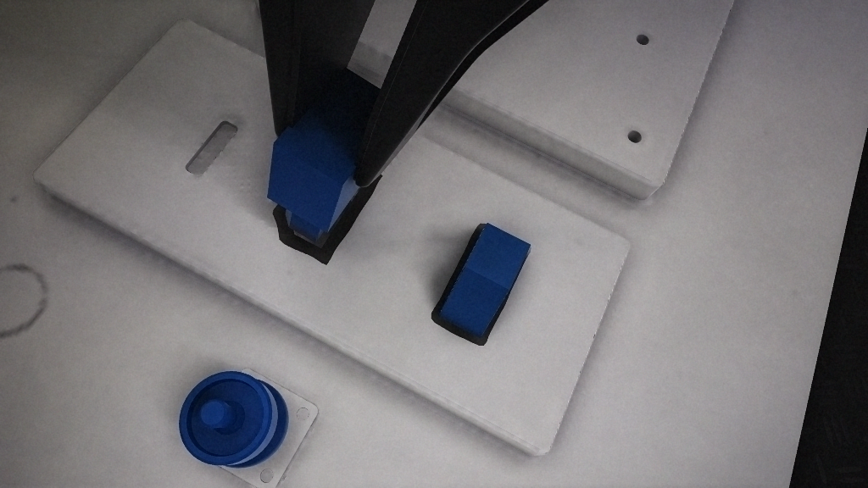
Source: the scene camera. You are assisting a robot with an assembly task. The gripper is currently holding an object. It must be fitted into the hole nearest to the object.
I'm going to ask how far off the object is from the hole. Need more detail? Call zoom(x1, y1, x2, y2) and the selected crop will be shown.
zoom(210, 100, 430, 320)
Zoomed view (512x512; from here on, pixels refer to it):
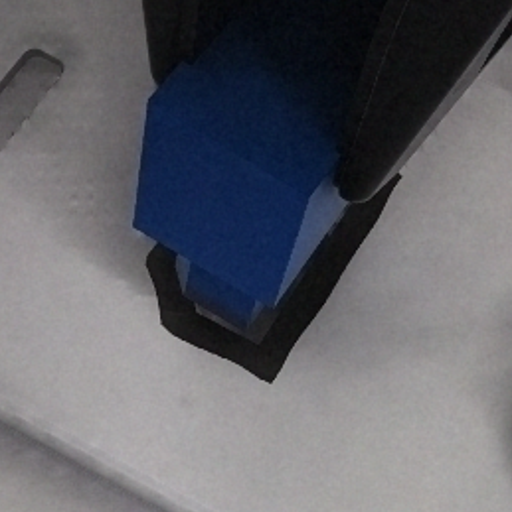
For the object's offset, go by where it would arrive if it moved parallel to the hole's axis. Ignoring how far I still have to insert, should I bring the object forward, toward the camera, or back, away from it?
I should bring it back.
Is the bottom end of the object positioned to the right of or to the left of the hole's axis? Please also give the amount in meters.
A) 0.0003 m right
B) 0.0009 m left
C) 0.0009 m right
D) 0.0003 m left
B
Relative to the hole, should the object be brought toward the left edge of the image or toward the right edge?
It should be brought toward the right edge.
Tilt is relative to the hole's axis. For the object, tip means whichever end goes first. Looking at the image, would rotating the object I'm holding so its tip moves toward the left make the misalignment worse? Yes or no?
Yes
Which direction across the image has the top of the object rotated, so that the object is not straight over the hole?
Right
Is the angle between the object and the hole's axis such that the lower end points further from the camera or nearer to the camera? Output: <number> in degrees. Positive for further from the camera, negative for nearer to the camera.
-3
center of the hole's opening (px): (265, 237)
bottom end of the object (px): (255, 239)
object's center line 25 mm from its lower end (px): (307, 61)
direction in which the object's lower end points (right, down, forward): [-0.32, 0.44, 0.84]
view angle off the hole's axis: 26°
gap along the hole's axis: 0.0043 m
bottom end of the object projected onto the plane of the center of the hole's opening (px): (259, 259)
